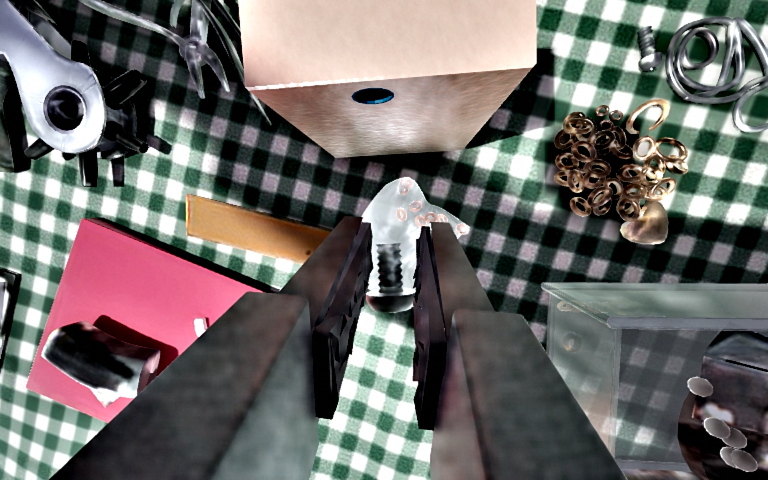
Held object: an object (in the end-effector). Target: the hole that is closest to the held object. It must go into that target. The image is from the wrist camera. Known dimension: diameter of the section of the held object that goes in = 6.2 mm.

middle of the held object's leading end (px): (388, 243)
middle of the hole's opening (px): (373, 96)
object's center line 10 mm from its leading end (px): (390, 285)
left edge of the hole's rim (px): (354, 97)
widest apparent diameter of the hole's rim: 37 px
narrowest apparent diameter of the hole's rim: 14 px
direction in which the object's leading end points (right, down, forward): [-0.05, -1.00, 0.01]
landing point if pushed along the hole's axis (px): (382, 102)

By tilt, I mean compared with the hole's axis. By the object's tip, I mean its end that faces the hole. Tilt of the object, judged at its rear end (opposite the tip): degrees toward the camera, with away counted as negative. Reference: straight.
5°

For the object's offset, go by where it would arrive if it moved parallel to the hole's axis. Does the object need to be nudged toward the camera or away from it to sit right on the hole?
Toward it

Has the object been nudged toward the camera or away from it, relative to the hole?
Away from it
